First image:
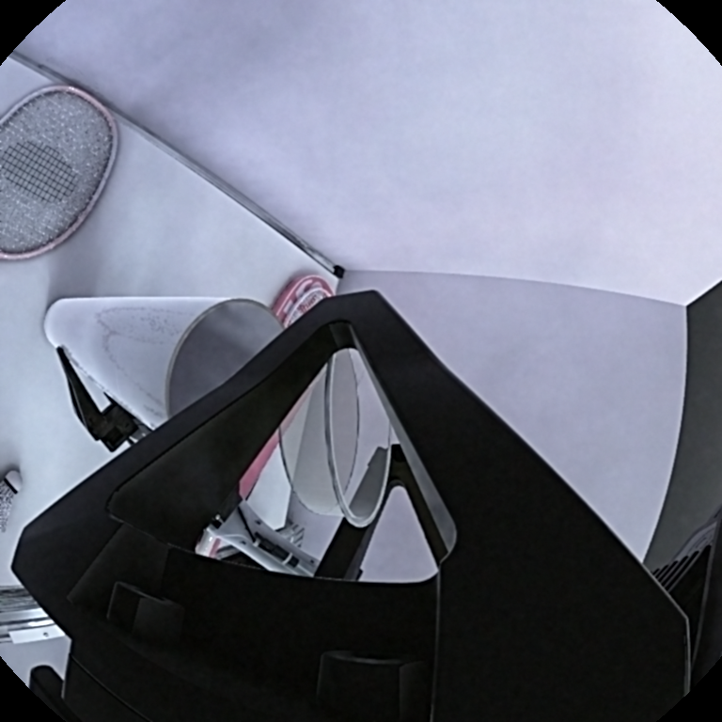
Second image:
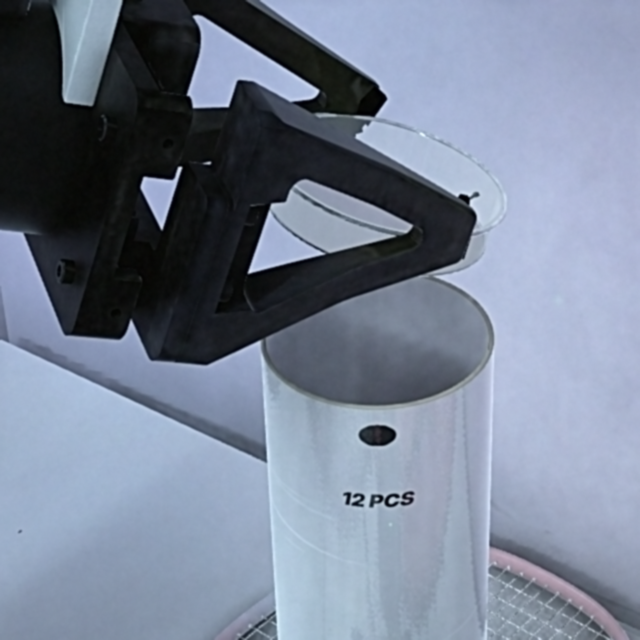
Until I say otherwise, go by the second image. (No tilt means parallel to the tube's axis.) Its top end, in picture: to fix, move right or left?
left

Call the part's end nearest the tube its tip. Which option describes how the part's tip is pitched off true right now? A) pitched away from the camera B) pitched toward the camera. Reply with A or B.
B

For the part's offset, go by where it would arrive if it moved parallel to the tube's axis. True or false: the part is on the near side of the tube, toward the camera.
True

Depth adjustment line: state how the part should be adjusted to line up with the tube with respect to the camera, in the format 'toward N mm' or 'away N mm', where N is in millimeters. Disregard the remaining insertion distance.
away 0.9 mm

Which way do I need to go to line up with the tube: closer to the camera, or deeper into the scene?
Deeper into the scene.
